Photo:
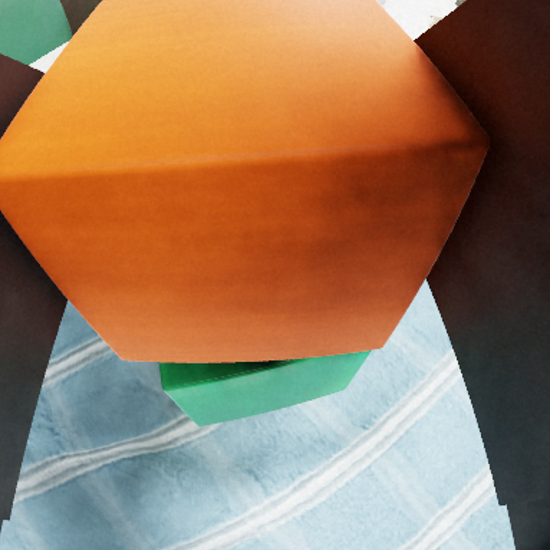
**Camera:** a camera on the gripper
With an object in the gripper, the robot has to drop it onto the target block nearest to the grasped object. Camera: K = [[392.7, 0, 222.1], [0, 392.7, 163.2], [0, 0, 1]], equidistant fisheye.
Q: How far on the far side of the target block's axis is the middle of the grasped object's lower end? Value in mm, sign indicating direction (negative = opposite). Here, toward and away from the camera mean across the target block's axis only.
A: -2.1

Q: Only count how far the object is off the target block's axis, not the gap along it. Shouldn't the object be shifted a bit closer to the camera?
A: No

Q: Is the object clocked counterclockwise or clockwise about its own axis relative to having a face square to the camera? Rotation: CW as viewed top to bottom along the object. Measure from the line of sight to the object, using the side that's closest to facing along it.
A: clockwise

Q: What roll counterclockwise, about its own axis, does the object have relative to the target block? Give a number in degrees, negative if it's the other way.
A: -12

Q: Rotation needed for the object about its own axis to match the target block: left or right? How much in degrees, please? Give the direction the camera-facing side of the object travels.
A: right, 12°

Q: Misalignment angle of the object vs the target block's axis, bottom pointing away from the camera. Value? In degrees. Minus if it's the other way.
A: 0
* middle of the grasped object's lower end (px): (248, 253)
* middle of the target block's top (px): (249, 272)
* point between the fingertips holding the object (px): (230, 110)
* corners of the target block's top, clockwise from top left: (142, 217), (311, 180), (385, 332), (160, 391)
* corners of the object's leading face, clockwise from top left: (151, 179), (339, 166), (384, 349), (120, 361)
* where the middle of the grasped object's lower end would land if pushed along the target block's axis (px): (250, 279)
